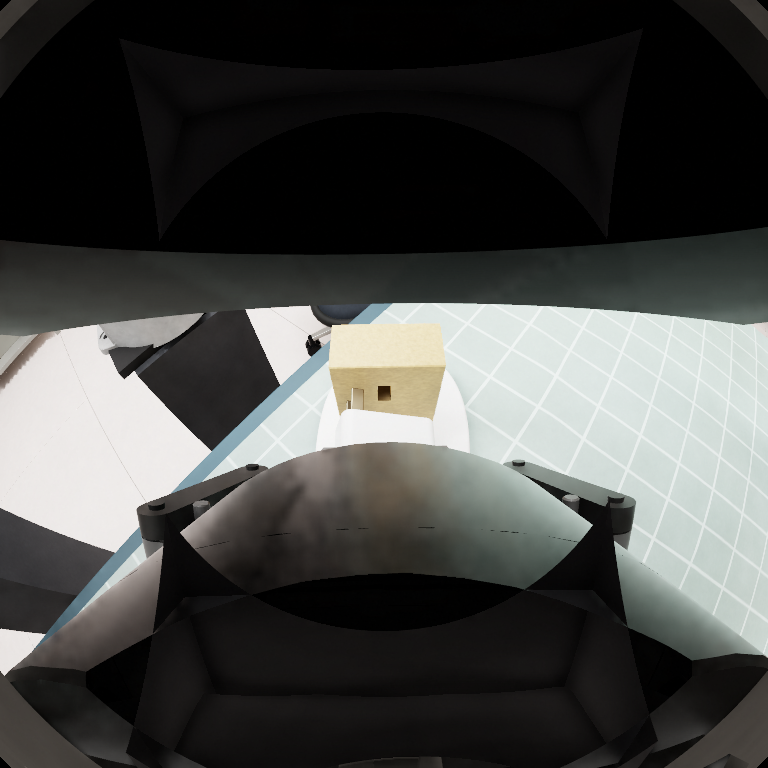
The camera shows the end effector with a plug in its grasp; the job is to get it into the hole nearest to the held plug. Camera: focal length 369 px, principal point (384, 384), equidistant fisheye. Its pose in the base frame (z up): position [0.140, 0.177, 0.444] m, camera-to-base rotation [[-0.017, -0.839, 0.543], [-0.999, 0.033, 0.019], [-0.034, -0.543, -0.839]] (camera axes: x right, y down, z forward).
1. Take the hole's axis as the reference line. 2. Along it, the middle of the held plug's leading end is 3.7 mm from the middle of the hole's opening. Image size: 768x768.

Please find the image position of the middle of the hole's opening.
(384, 393)

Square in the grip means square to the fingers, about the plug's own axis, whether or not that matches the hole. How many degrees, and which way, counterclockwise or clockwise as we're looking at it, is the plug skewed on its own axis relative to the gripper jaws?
16 degrees clockwise

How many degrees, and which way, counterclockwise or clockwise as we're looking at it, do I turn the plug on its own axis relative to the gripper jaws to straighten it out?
16 degrees counterclockwise

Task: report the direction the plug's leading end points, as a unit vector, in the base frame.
[1.00, 0.00, -0.01]

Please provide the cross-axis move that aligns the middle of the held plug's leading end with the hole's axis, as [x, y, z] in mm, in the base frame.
[0.0, -15.0, -5.4]

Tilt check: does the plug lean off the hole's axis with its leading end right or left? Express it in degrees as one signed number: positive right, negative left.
0

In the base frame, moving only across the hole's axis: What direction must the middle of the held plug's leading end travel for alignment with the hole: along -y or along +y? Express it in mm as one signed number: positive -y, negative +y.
15

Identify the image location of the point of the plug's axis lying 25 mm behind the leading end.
(353, 439)

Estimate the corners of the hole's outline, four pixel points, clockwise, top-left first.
(377, 386), (391, 385), (390, 400), (377, 400)

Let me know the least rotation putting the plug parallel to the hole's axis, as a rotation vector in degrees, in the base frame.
[0, 0, 0]

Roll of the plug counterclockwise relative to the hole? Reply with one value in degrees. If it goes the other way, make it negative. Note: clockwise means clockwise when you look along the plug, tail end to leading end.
-16

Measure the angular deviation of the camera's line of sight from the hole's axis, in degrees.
59°

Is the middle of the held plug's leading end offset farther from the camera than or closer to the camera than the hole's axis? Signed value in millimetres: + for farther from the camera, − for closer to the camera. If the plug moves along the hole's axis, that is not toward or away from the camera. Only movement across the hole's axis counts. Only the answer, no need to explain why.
-4

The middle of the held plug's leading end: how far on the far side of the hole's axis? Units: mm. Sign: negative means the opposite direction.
-4

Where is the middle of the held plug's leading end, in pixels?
(355, 395)

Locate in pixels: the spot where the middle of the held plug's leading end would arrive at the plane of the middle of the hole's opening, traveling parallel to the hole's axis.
(355, 389)

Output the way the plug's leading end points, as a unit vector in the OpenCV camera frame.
[-0.02, -0.83, 0.55]

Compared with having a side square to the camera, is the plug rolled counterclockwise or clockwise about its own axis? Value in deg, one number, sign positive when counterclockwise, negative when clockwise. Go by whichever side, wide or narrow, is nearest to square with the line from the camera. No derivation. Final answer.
-11

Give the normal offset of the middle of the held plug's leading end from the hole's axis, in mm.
16 mm
